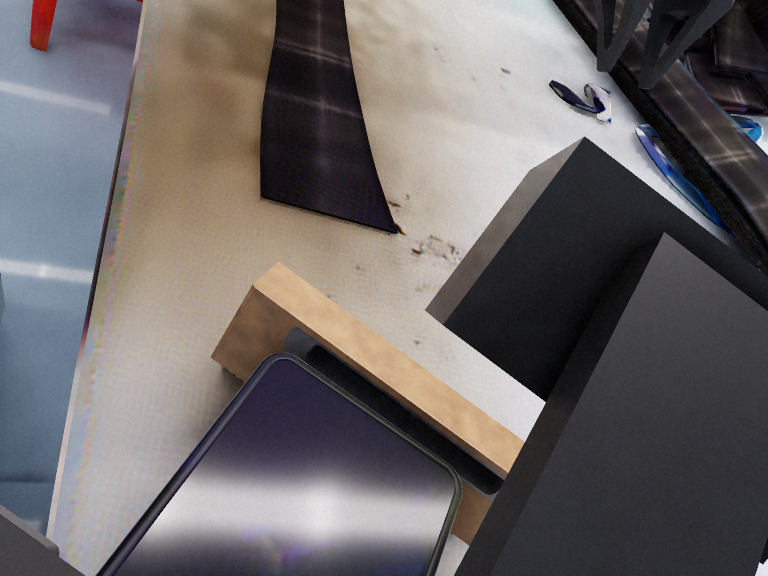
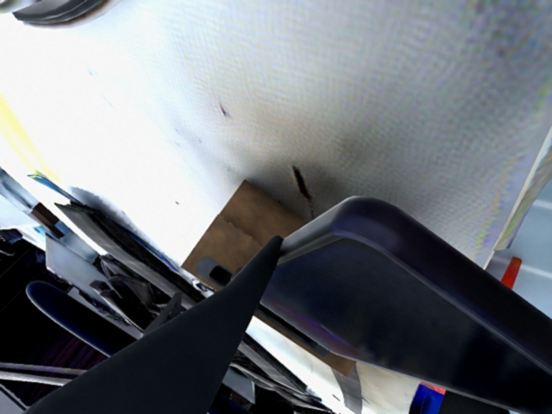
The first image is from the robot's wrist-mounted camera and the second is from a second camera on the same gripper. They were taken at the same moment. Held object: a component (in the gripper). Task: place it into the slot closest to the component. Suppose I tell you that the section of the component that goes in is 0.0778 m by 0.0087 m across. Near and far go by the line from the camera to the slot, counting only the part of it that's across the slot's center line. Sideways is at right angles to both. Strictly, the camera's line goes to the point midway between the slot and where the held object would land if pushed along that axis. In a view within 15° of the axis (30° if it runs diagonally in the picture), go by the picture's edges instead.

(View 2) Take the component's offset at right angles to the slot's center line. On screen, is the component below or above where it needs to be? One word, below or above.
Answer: below
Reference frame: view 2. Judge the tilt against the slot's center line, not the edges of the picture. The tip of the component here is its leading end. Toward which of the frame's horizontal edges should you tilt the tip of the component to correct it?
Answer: Toward the top edge
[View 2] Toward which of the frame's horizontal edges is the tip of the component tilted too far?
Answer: Toward the bottom edge
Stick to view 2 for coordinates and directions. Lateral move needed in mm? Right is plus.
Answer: -10.9 mm
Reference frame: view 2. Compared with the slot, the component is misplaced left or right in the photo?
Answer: Right
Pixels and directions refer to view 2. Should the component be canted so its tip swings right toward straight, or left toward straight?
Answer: Right
